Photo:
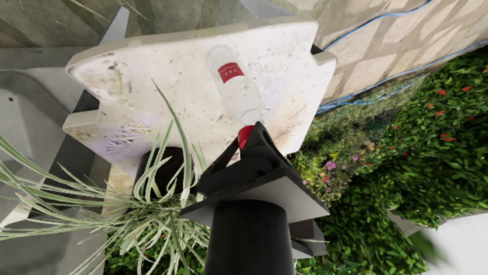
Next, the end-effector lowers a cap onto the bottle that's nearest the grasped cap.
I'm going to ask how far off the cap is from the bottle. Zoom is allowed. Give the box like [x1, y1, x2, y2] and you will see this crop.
[190, 60, 290, 160]
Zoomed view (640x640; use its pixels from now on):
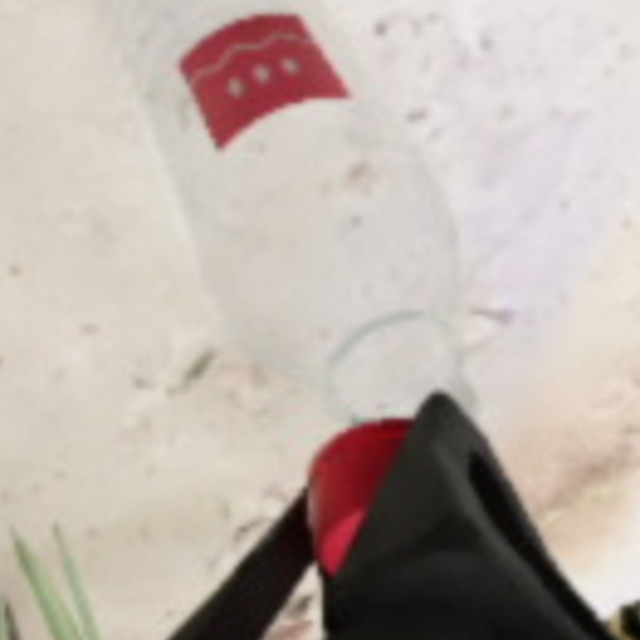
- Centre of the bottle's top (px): [422, 426]
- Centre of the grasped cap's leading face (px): [386, 472]
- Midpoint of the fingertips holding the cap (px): [390, 459]
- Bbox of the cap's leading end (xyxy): [305, 417, 466, 520]
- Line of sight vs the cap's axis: 52.4°
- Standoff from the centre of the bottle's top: 10.0 mm
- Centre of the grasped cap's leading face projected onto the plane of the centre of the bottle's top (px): [368, 435]
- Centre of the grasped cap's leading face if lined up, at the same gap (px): [441, 462]
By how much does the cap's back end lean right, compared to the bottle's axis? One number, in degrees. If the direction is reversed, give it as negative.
-12.3
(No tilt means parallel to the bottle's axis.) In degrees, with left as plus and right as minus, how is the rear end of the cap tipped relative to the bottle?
+12.3°
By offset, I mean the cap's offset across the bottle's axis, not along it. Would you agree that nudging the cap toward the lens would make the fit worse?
Yes
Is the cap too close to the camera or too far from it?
Too close
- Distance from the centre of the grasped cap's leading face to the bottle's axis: 11.9 mm
